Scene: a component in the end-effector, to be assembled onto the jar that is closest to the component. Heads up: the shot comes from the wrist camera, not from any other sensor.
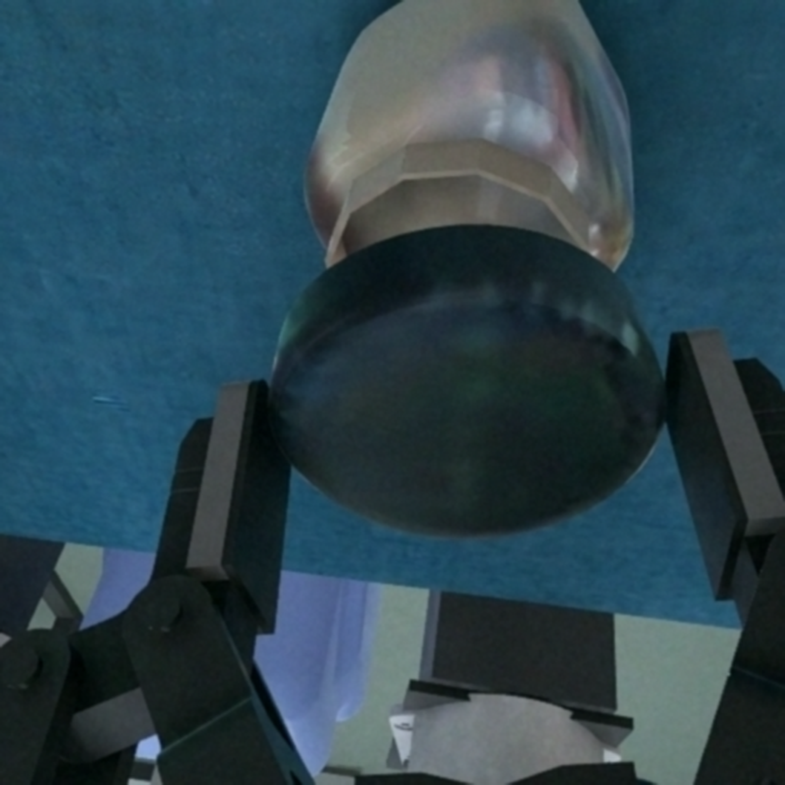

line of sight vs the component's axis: 47.0°

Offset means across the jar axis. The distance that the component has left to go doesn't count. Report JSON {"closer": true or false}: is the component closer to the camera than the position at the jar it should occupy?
{"closer": true}

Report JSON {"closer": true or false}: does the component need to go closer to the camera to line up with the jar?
{"closer": false}
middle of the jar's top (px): [456, 281]
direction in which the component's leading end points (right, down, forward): [0.01, -0.74, 0.67]
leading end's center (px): [463, 378]

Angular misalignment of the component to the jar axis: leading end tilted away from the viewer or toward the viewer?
away

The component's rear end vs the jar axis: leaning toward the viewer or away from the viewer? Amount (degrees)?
toward, 2.0°
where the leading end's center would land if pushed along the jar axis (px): [481, 220]
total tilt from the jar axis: 7.7°
